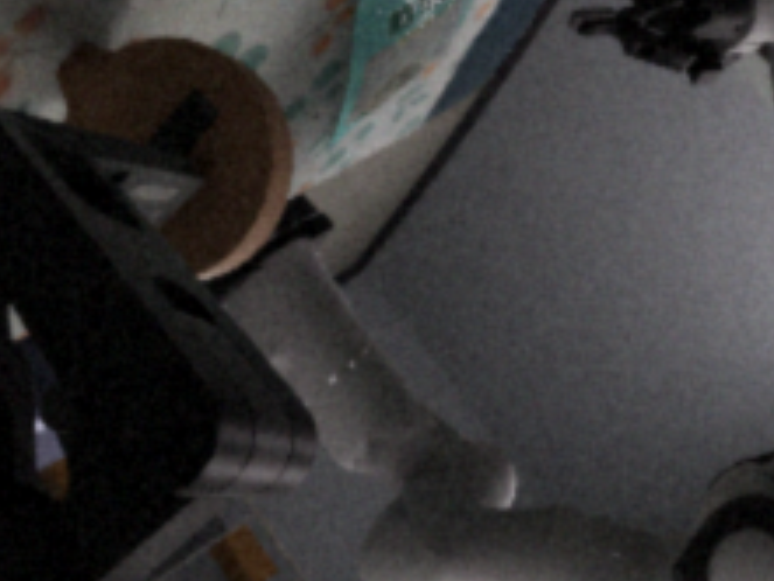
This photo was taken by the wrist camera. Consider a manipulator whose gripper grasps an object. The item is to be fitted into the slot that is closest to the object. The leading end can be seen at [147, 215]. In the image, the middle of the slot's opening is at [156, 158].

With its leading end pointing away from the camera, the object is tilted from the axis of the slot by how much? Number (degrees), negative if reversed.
8
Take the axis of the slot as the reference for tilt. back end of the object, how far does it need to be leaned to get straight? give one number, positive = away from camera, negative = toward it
+8°
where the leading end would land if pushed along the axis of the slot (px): [152, 216]
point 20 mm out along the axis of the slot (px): [132, 154]
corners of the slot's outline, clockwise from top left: [191, 93], [214, 118], [121, 221], [101, 195]
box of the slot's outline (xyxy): [101, 93, 214, 221]
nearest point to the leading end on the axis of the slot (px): [151, 157]
